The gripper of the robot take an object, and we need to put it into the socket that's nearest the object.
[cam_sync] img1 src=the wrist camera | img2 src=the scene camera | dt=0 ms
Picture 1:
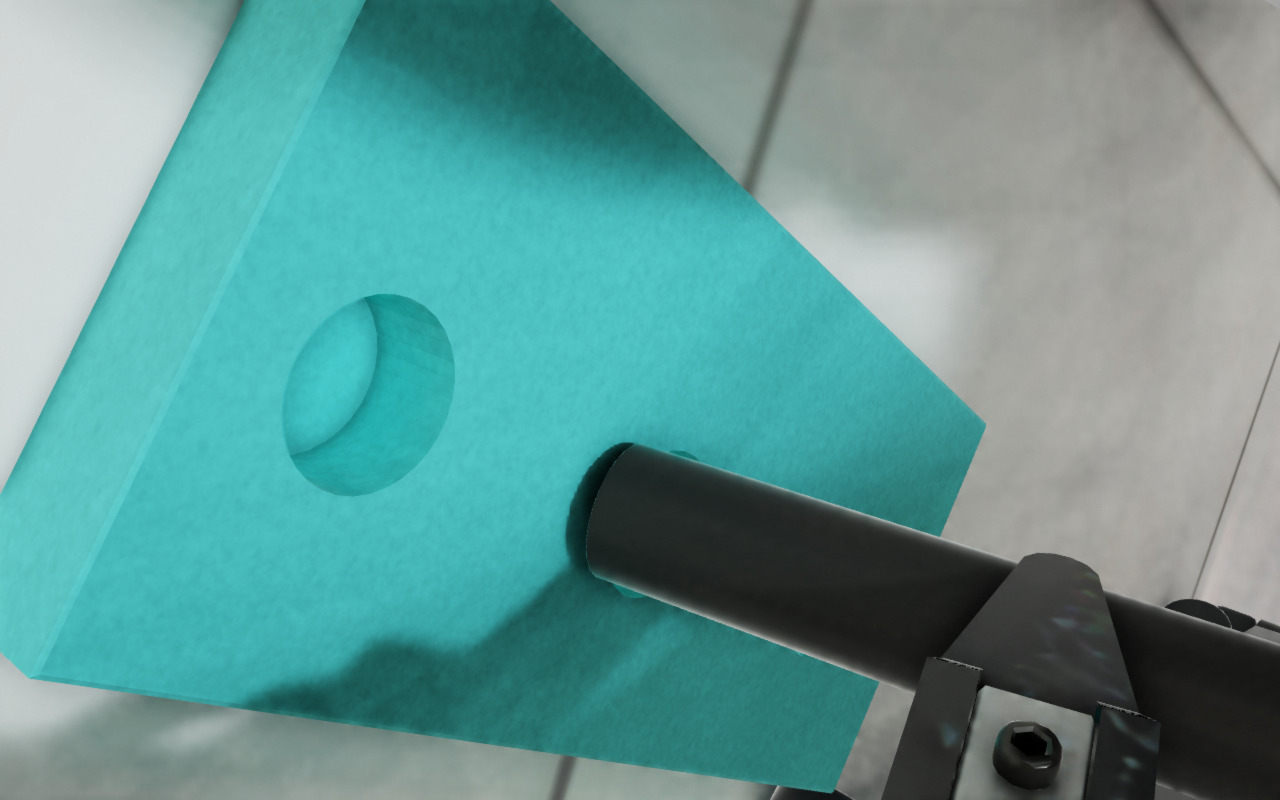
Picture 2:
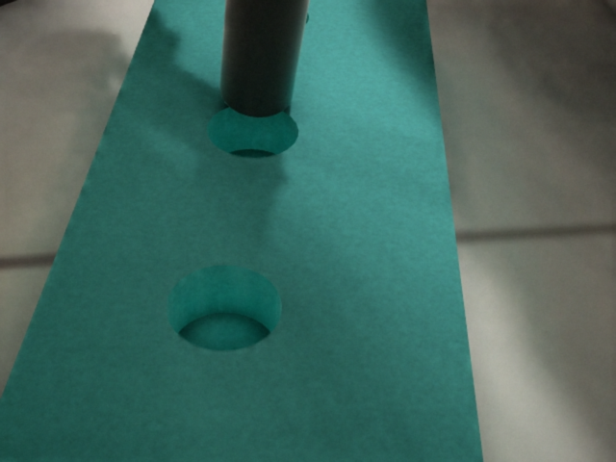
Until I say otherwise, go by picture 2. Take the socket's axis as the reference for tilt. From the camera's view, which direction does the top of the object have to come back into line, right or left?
Left
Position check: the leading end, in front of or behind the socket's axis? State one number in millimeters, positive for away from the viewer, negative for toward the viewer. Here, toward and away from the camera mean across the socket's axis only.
13.5
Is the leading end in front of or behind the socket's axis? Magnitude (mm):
behind, 13.5 mm
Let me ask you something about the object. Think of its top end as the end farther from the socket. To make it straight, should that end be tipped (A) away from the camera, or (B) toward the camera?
A
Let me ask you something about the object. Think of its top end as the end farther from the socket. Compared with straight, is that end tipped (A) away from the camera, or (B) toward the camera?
B
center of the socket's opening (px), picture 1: (659, 524)
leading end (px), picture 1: (620, 510)
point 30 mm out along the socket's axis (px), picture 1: (834, 602)
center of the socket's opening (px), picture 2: (252, 129)
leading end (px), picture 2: (256, 90)
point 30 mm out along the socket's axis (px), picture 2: (255, 18)
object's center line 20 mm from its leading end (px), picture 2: (263, 31)
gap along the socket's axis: 2.7 mm
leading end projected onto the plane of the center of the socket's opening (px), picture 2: (256, 98)
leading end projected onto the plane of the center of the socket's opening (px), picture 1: (606, 504)
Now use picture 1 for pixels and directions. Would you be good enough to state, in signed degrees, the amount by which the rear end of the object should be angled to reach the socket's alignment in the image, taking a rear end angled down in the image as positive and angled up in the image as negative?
+5°
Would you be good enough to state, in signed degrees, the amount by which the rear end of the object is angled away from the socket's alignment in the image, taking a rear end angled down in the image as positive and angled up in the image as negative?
-5°
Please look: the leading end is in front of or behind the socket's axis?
in front
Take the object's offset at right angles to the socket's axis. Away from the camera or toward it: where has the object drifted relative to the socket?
Toward it
